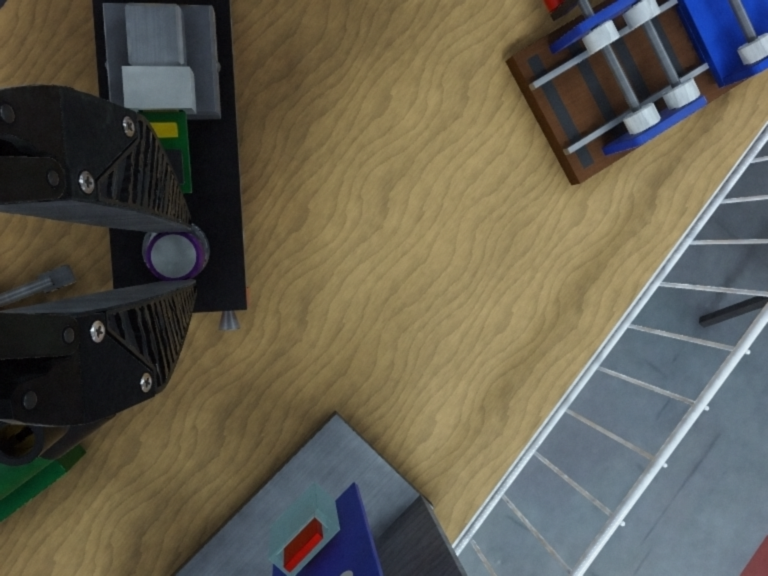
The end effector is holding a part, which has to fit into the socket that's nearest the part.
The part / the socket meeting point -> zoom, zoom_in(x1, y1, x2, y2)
zoom_in(130, 200, 250, 320)
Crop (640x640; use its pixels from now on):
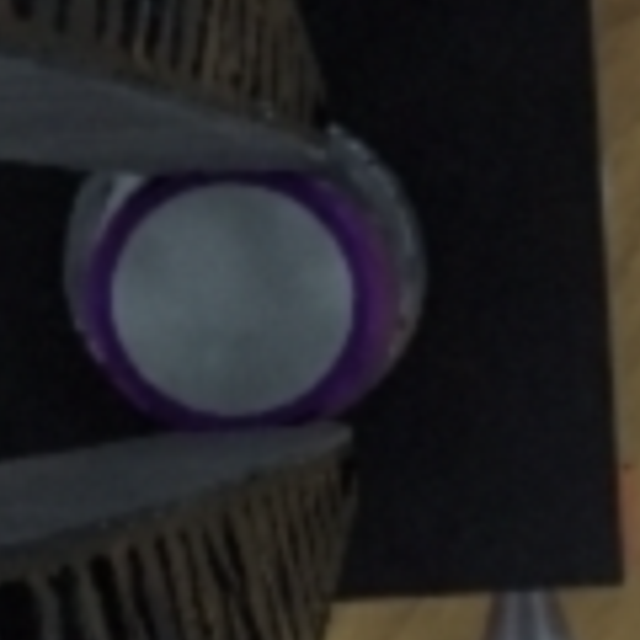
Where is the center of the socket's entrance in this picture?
(239,267)
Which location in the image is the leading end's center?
(261,300)
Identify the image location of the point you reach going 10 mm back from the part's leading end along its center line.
(232,299)
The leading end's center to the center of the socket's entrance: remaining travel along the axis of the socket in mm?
Hard to tell from nearly end-on: about 0 to 23 mm. A side view would settle it.
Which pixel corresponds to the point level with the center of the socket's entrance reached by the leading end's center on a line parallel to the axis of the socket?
(280,298)
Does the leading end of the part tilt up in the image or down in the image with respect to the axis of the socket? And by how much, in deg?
Down, 1.3 degrees
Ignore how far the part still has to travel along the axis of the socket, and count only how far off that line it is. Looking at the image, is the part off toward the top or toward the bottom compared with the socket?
It's off toward the bottom of the image.
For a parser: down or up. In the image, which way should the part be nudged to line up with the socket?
up
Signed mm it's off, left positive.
-3 mm
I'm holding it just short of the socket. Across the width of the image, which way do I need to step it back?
To the left.
